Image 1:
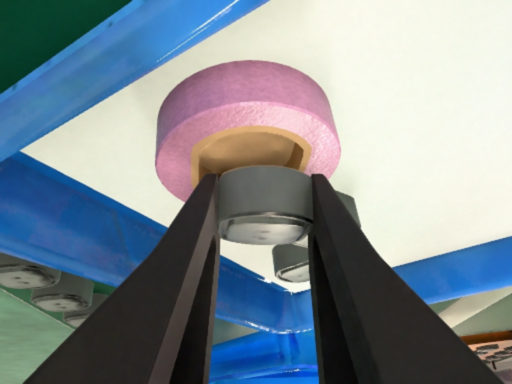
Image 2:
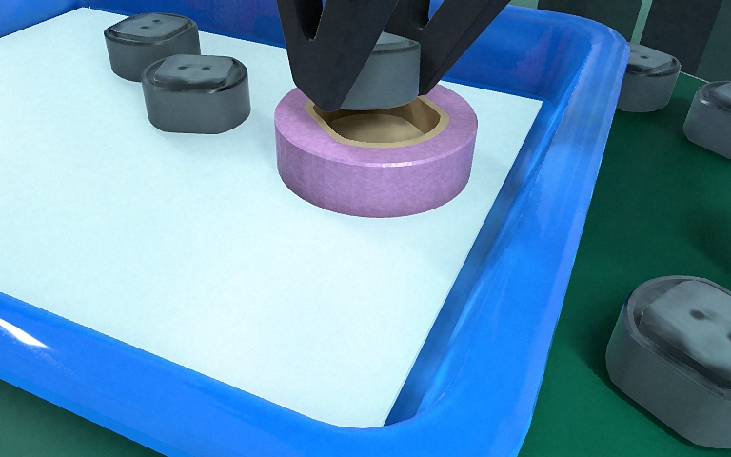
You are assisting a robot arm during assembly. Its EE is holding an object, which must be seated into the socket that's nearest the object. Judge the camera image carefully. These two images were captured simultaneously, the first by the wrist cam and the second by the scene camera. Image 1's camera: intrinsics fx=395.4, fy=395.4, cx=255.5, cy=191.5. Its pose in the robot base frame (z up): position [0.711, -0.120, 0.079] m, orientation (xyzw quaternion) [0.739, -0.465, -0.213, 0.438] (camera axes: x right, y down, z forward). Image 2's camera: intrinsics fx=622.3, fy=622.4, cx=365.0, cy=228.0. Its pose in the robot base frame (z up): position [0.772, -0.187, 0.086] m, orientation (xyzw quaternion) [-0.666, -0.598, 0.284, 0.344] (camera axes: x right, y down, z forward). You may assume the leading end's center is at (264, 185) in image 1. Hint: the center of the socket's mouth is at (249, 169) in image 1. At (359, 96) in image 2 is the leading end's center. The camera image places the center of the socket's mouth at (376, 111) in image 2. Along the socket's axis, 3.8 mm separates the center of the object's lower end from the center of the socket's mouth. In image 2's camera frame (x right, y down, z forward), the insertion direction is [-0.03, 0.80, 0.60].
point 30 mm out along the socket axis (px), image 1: (260, 277)
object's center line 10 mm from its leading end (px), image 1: (264, 221)
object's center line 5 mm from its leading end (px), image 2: (359, 75)
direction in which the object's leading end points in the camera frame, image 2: [-0.01, 0.90, 0.43]
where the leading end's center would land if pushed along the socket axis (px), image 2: (358, 111)
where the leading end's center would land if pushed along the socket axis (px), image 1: (262, 173)
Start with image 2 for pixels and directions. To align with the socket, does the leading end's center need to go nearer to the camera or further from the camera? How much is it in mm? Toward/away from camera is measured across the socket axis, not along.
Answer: 0 mm
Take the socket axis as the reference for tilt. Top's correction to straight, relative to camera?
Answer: 11° toward the camera.
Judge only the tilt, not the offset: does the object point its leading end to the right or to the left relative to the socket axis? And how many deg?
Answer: 1 deg right
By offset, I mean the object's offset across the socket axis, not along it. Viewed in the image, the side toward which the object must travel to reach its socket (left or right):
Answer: Right
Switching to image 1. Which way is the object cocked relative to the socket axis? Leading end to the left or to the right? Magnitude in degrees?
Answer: 6 deg right
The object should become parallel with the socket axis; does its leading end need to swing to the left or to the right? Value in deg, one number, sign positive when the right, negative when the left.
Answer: -6
